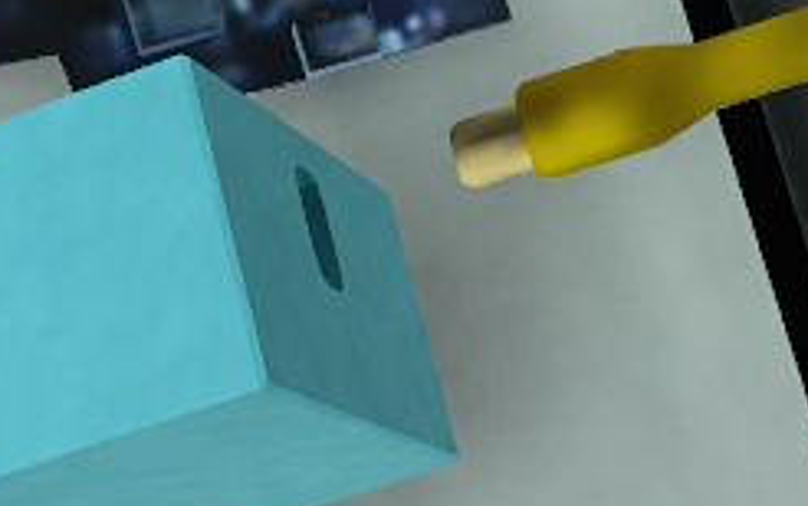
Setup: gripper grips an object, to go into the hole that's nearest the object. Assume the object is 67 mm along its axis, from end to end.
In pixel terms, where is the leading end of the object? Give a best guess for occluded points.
(456, 157)

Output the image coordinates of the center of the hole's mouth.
(319, 227)

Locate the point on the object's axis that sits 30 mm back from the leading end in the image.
(768, 56)

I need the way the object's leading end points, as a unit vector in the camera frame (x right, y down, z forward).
[-0.93, 0.30, 0.22]

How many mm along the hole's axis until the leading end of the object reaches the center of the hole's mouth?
12.3 mm

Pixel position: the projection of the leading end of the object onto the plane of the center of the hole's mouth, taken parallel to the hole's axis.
(334, 200)

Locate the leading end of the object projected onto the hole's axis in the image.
(445, 183)

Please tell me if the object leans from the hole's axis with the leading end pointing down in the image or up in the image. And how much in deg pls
up, 1 deg

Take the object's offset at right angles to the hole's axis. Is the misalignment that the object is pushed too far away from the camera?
Yes

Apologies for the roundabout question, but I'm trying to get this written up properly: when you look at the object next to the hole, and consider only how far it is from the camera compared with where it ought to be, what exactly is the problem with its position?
It's too far from the camera

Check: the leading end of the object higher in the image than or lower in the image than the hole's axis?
higher

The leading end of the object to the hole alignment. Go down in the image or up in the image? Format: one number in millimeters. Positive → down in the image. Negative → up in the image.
1.9

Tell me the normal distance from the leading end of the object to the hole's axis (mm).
8.4 mm
